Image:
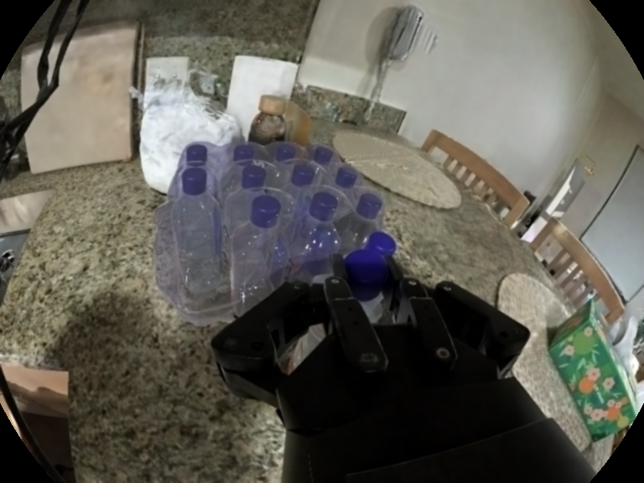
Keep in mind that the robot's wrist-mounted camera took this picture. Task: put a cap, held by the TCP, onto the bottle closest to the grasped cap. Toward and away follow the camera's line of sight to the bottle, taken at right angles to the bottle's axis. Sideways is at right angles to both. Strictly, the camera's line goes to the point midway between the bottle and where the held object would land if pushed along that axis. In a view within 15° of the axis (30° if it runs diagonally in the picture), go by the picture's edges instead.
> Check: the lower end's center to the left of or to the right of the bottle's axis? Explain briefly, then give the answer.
Lower end at (360, 283), bottle at (368, 307)
Gap along the axis ≈ 17.5 mm
Pushed straight on, it lands at (351, 297)
Its miss has a component of 19.2 px to the left
Scale that way ≈ 1.37 px/mm
Offset = 19.2 / 1.37 = 14.0 mm
Answer: Left
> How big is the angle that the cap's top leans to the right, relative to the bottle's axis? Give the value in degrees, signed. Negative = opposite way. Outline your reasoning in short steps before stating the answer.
Lower end at (360, 283)
20 mm back along its center line: (366, 264)
If it were straight, that would be at (373, 264)
The difference has a component of 5.1 px to the left
At about 1.61 px/mm, that's 5.1 / 1.61 = 3.2 mm
Its top leans asin(3.2 / 20) = 9° that way, so its lower end points to the right
Answer: -9
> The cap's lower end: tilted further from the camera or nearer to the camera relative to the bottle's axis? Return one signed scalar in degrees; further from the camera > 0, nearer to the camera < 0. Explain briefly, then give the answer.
Lower end at (360, 283)
20 mm back along its center line: (366, 264)
If it were straight, that would be at (373, 264)
The difference has a component of 3.5 px nearer to the camera
At about 1.06 px/mm, that's 3.5 / 1.06 = 3.3 mm
Its top leans asin(3.3 / 20) = 9° that way, so its lower end points further from the camera
Answer: 9
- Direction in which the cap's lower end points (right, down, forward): [-0.05, 0.71, 0.71]
